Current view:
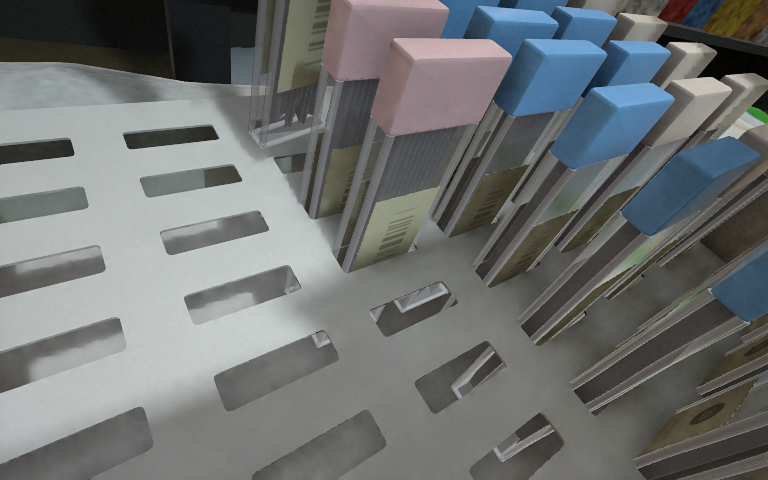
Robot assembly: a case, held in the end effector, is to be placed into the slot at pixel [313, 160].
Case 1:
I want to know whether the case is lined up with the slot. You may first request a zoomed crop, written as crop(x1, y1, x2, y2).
crop(160, 0, 430, 270)
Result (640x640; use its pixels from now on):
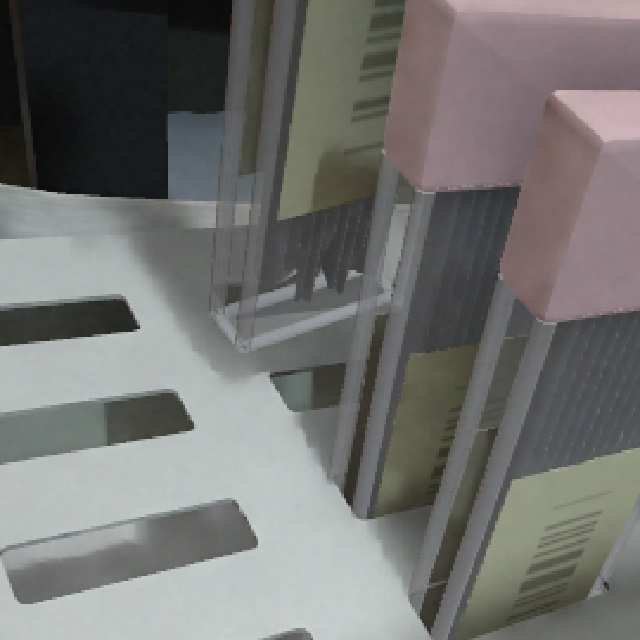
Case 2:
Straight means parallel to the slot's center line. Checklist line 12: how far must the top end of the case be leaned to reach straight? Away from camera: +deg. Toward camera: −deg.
10°
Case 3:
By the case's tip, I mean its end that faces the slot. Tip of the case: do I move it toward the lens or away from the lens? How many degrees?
Toward the lens, 10°
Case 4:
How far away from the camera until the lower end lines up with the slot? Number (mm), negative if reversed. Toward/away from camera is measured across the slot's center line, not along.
-0.9
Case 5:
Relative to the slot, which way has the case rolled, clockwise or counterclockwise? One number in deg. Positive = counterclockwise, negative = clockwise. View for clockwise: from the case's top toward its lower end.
12
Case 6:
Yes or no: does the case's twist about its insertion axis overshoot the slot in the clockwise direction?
No
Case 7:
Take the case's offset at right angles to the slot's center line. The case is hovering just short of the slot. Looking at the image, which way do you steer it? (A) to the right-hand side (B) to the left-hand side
A
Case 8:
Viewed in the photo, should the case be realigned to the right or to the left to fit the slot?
Right
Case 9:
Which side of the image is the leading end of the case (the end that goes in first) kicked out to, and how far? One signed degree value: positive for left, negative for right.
3°
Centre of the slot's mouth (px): [364, 379]
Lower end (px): [310, 309]
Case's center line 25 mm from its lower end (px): [359, 54]
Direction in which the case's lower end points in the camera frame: [-0.33, 0.50, 0.80]
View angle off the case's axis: 46°
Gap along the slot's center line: 6.1 mm
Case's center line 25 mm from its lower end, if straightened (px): [345, 20]
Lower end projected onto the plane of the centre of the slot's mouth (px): [303, 362]
